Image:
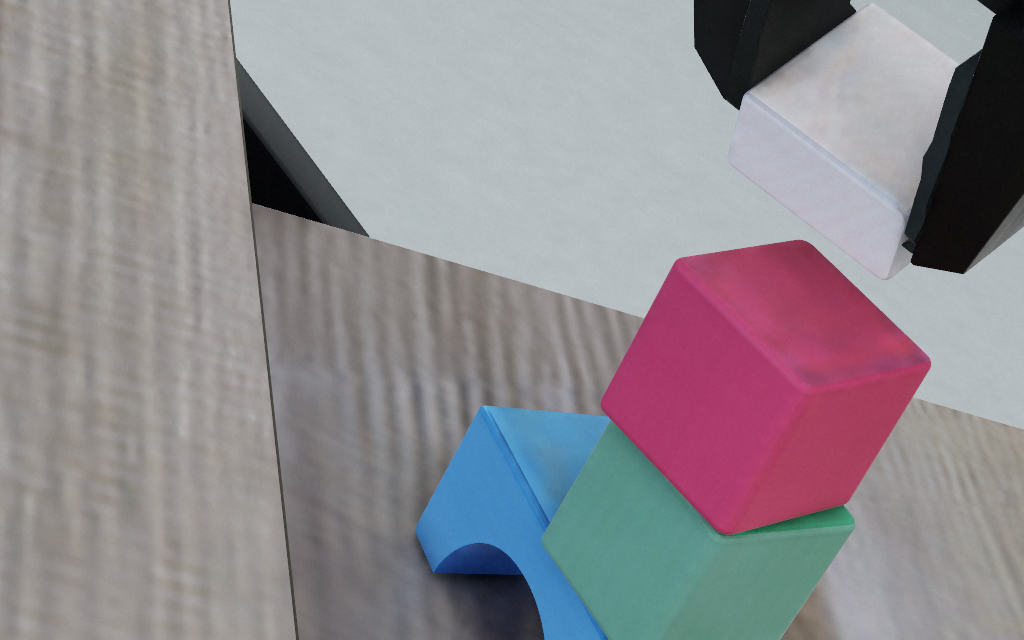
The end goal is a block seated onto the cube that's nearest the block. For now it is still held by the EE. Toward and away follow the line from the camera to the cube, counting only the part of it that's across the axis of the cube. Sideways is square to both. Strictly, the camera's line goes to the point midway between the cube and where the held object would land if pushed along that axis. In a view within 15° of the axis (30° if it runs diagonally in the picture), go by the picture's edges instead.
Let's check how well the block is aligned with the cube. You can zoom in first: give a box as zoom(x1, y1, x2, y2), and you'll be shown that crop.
zoom(494, 0, 1024, 530)
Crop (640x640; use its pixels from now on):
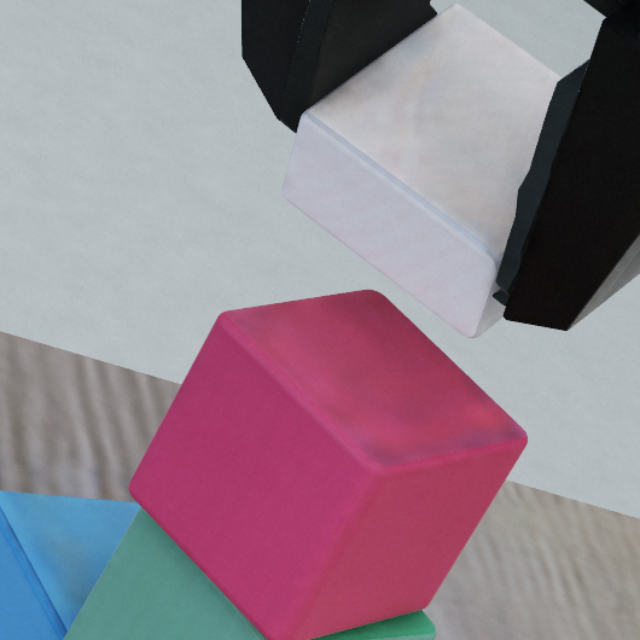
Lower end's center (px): (450,211)
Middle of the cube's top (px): (380,372)
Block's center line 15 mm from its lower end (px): (478,125)
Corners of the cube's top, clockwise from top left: (219,305), (379,281), (538,437), (380,471)
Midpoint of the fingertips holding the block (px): (458,167)
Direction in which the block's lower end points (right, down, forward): [-0.11, 0.62, 0.77]
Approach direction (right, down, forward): [-0.40, 0.75, 0.52]
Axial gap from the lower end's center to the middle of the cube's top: 18.0 mm
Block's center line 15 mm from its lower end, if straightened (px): (510,111)
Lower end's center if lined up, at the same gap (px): (451,255)
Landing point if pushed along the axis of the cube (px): (381,326)
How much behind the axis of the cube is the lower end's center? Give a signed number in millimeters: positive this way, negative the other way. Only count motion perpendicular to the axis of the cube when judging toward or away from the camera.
10.3
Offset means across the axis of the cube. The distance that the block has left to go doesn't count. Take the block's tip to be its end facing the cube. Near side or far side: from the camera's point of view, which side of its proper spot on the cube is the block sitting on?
Far side
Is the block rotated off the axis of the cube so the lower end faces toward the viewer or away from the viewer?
Away
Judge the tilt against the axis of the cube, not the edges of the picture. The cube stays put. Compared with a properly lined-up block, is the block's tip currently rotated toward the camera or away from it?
The tip is rotated 22° away from the camera.
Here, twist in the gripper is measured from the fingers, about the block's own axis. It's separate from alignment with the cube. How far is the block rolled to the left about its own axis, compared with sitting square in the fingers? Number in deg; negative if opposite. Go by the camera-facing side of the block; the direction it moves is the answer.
-1
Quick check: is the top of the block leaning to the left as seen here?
Yes.
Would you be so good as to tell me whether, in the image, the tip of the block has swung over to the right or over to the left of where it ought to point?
It has swung 9° over to the right.
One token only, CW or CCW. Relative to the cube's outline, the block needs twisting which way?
CW
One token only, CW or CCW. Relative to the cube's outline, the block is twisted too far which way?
CCW
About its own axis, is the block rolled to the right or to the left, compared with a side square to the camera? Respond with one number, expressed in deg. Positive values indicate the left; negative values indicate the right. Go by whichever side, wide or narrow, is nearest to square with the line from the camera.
26
